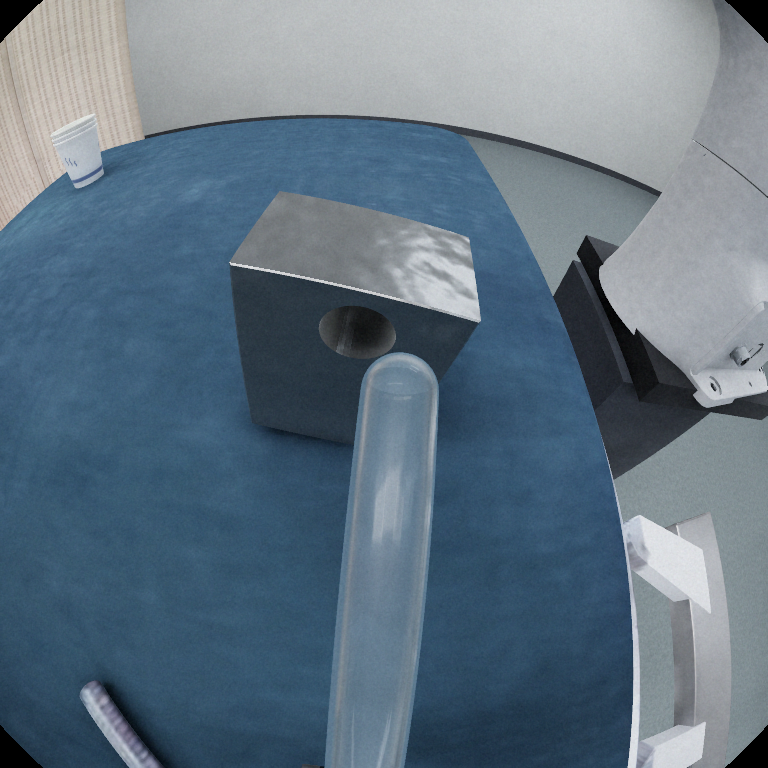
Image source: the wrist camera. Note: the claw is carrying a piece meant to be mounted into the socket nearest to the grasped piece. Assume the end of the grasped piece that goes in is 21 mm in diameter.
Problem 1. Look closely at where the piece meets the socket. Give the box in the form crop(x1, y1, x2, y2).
crop(230, 240, 670, 680)
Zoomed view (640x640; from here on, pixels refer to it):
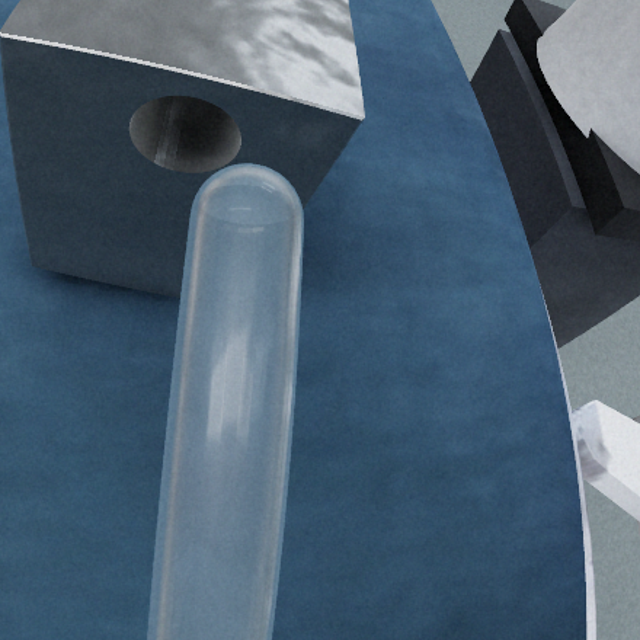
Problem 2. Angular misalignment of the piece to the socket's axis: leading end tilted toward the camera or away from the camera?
toward
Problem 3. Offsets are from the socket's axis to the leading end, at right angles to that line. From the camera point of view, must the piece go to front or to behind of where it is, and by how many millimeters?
To front, 2.6 mm
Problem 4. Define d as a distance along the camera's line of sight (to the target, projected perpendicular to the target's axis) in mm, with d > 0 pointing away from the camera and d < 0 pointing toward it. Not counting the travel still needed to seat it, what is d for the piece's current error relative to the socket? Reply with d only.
2.6
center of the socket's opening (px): (184, 137)
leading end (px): (250, 169)
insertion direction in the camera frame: [0.09, -0.82, 0.56]
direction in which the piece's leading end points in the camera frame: [0.09, -0.92, 0.38]
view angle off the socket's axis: 48.3 deg
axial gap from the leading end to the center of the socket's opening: 0.0037 m
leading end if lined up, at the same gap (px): (181, 151)
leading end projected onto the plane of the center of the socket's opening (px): (251, 155)
